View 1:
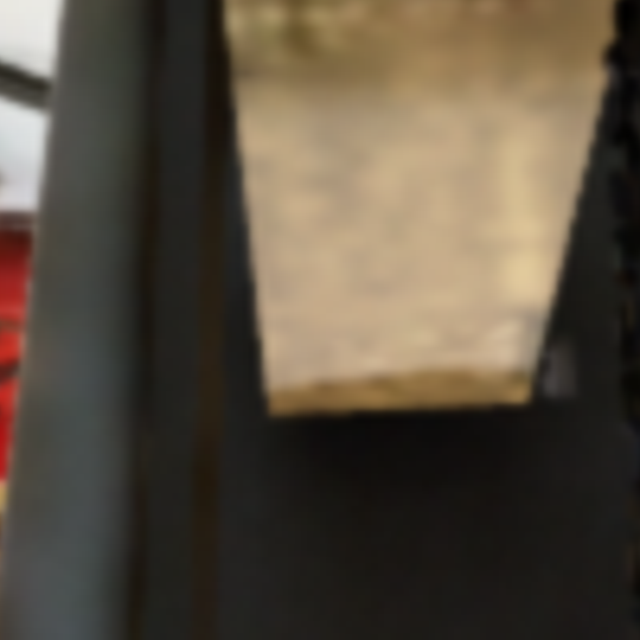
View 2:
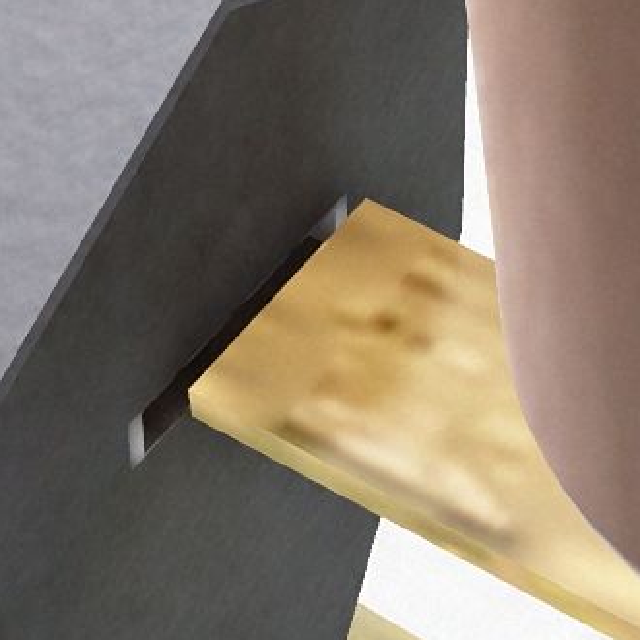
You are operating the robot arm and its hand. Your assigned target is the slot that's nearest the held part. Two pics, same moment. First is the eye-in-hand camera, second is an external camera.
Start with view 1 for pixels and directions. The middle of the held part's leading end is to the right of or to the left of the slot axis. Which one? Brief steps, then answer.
Leading end at [397, 390], slot at [419, 370]
Gap along the axis ≈ 2.2 mm
Pushed straight in, it lands at [397, 398]
Its miss has a component of 20.0 px to the left
Scale that way ≈ 11.52 px/mm
Offset = 20.0 / 11.52 = 1.7 mm
So: Left
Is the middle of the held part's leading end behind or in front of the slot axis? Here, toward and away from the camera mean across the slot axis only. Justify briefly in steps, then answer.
View 1: leading end at [397, 390], slot at [419, 370]
View 2: leading end at [280, 305], slot at [240, 329]
Let g be the gap along the axis, d the offset away from view 1's camera, and s the offset to the right in view 1
s ≈ -1.7 mm
In view 1 it looks -1.8 mm out along the axis: 0.31 g + 0.95 d + 0.01 s = -1.8
In view 2 it looks 1.7 mm out along the axis: 0.92 g + 0.31 d - 0.23 s = 1.7
Solving: g = 2.3 mm, d = -2.6 mm
So: In front
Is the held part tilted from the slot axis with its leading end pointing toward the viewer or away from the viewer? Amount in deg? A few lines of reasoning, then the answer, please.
If it were straight, the held part would be seen about 18° from end-on
It's seen about 14° from end-on
Its tail end leans 18 - 14 = 4° toward the viewer, so its leading end points away from the viewer
So: Away, 4°
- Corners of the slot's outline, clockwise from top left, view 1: [281, 347], [554, 339], [557, 394], [281, 402]
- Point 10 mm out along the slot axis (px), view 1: [421, 332]
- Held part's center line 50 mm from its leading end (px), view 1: [410, 202]
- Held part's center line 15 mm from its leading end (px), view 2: [448, 391]
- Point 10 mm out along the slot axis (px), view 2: [351, 390]
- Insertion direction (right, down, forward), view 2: [-0.80, -0.46, 0.39]
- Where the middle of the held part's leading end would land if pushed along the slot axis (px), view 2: [255, 291]
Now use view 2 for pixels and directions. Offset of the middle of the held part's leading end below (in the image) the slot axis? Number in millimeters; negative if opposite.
-2.9
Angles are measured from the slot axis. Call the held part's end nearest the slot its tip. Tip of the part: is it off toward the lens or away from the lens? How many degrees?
Away from the lens, 3°
